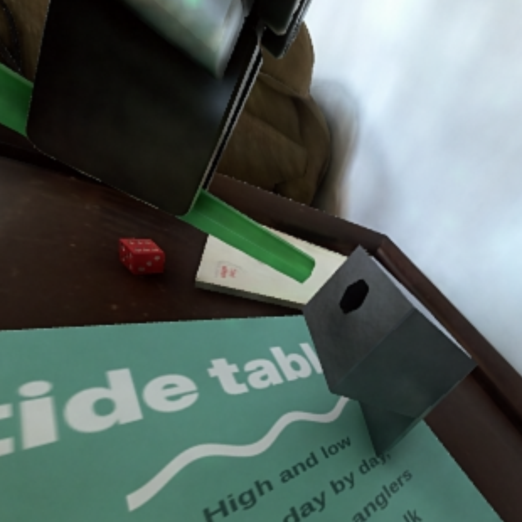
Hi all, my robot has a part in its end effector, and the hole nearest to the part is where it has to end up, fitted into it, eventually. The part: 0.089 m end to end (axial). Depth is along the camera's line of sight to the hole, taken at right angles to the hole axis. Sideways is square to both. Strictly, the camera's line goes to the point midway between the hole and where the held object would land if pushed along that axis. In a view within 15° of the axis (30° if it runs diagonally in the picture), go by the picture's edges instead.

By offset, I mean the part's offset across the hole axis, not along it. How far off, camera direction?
10.8 mm too far from the camera.
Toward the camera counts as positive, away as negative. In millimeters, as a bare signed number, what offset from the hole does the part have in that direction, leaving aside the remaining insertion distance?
-10.8
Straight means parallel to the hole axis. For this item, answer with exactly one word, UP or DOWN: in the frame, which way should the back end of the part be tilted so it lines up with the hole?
UP
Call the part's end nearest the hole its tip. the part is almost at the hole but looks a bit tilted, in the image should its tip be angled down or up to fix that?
its tip should be angled down.
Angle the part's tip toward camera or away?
away
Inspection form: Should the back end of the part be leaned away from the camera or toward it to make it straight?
The back end should be leaned 8° toward the camera.
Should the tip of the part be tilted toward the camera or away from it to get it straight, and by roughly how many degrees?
Away from the camera, 8°
